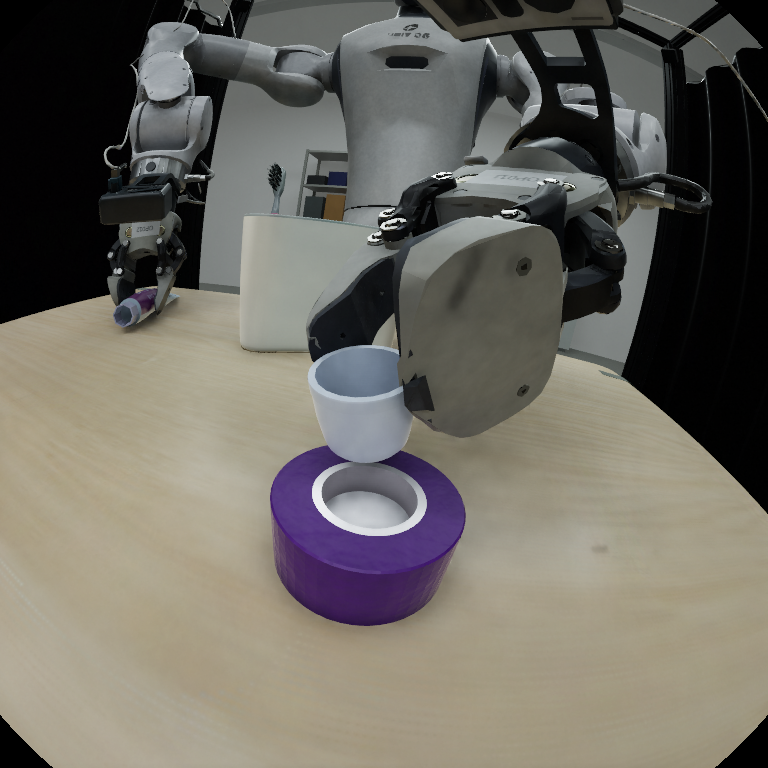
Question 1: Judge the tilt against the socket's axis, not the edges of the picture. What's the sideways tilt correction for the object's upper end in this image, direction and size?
Right, 9°
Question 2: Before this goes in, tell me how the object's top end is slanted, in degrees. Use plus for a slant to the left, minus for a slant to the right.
+9°
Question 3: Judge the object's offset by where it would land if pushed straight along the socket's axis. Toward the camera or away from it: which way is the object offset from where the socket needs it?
Away
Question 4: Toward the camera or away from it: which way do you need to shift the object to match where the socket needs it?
Toward
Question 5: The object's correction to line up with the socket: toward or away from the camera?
Toward
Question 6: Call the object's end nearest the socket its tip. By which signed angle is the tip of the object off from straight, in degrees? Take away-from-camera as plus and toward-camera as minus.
+12°
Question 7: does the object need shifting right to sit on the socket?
yes
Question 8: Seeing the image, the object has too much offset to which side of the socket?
The left
